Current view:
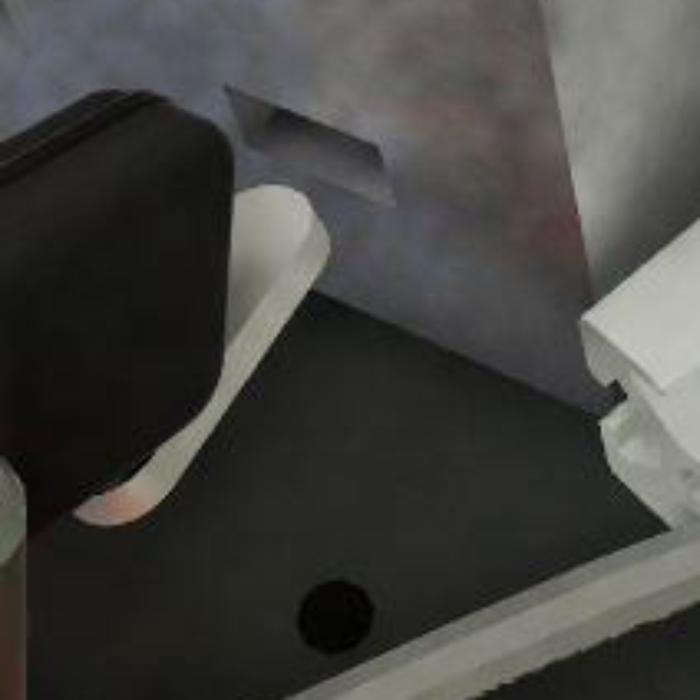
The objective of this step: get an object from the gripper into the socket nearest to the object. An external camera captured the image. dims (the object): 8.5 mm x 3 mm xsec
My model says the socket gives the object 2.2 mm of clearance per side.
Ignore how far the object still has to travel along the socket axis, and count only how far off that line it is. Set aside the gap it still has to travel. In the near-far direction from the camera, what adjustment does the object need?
Move it farther from the camera.
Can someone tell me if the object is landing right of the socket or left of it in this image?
It's landing right of it.
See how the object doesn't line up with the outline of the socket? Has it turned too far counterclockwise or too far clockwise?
counterclockwise
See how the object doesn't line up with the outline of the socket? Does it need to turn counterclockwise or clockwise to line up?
clockwise
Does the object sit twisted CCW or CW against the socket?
It sits twisted 14.7° CCW.
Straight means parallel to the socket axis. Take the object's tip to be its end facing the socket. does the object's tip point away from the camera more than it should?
yes
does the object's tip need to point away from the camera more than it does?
no
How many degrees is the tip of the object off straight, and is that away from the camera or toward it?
2.8°, away from the camera
